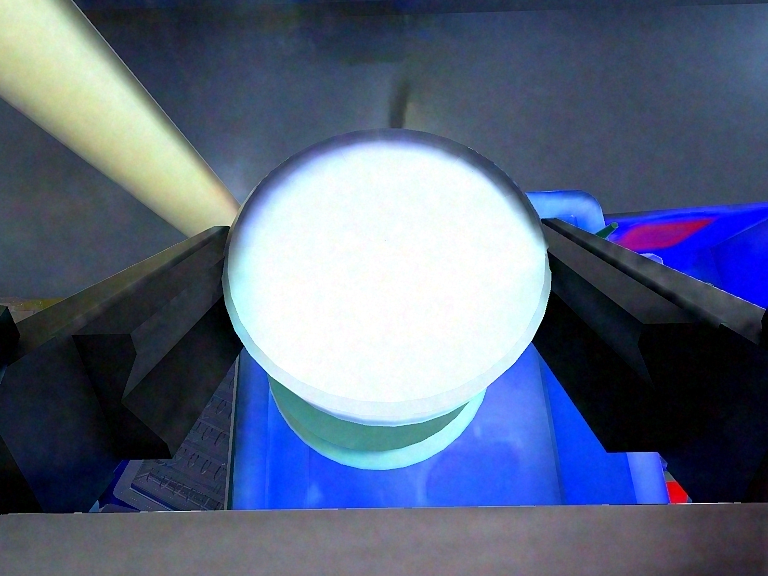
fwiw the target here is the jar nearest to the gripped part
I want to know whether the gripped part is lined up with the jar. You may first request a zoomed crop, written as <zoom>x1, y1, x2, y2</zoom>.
<zoom>130, 40, 600, 510</zoom>
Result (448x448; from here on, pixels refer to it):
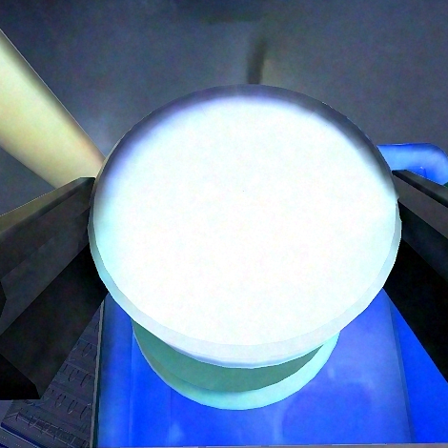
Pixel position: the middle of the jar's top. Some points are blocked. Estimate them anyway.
(233,275)
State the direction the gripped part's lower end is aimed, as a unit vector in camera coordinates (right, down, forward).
[0.02, 0.43, 0.90]
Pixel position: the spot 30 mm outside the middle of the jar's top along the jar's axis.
(228,248)
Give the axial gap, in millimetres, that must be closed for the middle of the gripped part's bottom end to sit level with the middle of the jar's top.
Unclear when looking along the axis: probably 7 to 19 mm. A look from the side would help.
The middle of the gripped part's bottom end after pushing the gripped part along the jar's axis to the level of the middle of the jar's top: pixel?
(244,242)
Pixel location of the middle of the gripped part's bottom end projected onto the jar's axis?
(232,268)
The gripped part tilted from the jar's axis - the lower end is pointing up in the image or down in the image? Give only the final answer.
Down
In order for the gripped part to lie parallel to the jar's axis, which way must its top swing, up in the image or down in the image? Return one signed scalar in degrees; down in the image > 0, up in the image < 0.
9
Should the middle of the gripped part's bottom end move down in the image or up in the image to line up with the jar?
Down
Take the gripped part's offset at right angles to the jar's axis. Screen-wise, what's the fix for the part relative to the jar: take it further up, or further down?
Take it further down on the screen.
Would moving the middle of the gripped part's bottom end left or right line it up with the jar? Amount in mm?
3 mm left
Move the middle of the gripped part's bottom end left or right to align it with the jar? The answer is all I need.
Left
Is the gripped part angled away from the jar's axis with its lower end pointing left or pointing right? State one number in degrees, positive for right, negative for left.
0
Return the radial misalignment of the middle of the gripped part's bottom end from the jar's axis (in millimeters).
10
